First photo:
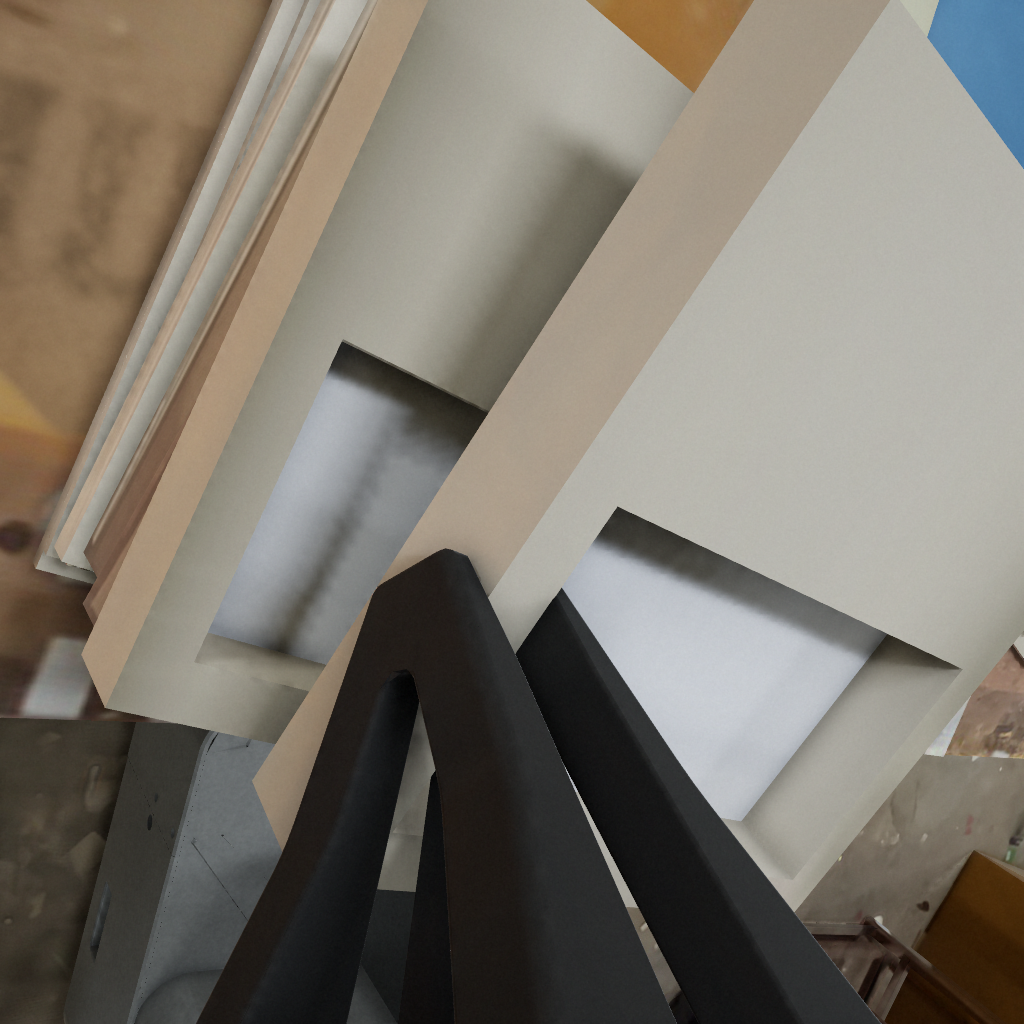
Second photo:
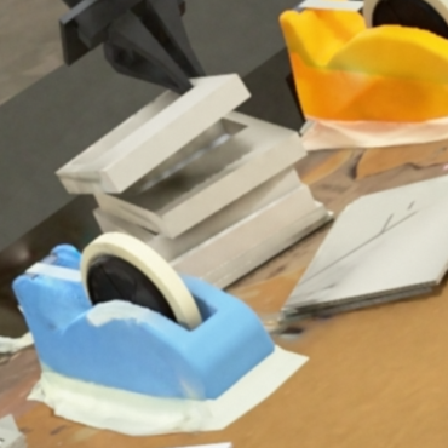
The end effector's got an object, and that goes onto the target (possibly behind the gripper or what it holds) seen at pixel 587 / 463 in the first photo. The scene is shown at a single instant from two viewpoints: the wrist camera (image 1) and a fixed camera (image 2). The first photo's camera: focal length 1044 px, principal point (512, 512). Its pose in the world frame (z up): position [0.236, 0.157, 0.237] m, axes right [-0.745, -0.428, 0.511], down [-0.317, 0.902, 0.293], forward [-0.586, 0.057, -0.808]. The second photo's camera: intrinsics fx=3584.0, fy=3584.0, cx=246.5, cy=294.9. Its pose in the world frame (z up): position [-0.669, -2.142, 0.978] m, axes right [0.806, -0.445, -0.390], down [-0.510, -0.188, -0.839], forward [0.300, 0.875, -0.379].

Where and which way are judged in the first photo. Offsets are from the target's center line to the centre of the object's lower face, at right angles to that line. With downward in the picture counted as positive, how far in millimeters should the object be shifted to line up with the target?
-1 mm
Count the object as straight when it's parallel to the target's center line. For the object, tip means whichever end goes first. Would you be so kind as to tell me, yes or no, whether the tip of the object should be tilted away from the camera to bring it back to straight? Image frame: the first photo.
Yes
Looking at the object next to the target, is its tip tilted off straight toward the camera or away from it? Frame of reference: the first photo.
Its tip is tilted off toward the camera.
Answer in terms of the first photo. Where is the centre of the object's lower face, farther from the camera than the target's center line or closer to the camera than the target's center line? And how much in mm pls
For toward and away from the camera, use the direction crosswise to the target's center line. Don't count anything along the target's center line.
18 mm farther
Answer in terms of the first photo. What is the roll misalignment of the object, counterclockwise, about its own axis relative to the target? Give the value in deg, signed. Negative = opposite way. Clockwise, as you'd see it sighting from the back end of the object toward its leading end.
-1
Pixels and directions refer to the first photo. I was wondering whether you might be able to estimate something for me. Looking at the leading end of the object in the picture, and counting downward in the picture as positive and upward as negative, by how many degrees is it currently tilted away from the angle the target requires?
-12°
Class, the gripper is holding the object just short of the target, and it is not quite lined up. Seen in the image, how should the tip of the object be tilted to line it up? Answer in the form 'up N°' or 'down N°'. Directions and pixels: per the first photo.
down 12°
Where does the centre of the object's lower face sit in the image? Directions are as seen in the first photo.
(745, 543)
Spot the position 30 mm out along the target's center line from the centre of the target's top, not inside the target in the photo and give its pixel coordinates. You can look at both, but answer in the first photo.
(703, 516)
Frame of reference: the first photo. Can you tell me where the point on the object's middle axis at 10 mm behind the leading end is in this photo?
(786, 576)
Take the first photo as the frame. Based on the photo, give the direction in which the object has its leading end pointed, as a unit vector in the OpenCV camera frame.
[-0.47, -0.50, 0.72]
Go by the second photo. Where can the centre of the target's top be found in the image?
(192, 160)
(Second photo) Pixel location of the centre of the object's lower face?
(158, 145)
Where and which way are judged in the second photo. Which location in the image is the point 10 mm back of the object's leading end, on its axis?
(151, 134)
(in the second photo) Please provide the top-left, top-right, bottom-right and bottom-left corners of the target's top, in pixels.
(90, 188), (222, 107), (297, 131), (161, 216)
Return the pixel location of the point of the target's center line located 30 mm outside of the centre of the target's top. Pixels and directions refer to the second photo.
(176, 124)
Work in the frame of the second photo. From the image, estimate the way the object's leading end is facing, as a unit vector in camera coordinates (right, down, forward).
[0.54, 0.81, 0.21]
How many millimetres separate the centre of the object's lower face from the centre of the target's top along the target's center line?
23 mm
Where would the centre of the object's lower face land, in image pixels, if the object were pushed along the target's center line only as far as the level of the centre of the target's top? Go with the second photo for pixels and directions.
(171, 172)
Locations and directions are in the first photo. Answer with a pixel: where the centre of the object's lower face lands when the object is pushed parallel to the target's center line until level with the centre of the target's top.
(657, 502)
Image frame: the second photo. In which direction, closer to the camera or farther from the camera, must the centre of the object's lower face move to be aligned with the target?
Farther
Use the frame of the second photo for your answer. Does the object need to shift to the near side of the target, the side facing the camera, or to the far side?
far
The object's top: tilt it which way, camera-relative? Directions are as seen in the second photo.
Toward the camera.
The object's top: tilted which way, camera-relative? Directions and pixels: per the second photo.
Away from the camera.
